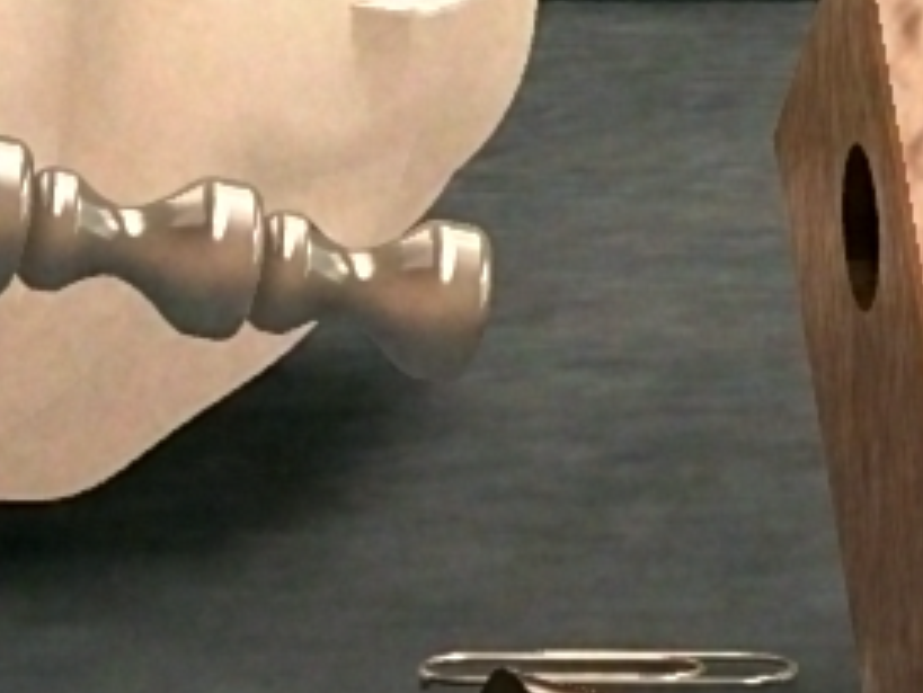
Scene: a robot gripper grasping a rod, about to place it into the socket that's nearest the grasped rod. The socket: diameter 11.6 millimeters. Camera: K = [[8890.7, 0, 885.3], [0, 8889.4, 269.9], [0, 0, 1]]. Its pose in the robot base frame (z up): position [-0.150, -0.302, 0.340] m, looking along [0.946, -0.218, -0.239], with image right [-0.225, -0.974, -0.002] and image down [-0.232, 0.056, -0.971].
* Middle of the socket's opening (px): [860, 227]
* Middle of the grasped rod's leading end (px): [473, 306]
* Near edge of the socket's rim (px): [879, 226]
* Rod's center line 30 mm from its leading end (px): [46, 230]
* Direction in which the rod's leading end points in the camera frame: [0.94, 0.17, 0.29]
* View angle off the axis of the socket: 78°
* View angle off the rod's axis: 76°
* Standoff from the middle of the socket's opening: 26.6 mm
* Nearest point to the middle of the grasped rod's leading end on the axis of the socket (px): [478, 249]
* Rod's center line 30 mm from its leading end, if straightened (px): [34, 331]

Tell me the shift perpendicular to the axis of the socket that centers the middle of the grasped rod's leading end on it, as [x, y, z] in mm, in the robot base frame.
[-2.2, 0.0, 4.5]

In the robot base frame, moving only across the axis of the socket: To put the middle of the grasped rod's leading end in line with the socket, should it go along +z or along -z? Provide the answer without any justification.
+z

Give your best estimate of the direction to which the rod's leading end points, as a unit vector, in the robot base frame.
[0.02, -0.97, -0.24]

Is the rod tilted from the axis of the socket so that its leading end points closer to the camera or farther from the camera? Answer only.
Farther

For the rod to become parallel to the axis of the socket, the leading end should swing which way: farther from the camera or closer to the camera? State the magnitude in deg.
Closer, 4°

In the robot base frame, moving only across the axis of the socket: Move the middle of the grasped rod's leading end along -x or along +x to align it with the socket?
-x

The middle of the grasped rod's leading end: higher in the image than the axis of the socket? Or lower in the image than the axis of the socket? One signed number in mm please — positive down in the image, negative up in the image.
3.9

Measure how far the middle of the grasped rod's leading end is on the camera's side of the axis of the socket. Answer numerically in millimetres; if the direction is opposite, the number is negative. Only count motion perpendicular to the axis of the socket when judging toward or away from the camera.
-3.2

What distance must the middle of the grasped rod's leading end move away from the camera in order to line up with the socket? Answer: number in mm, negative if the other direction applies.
-3.2
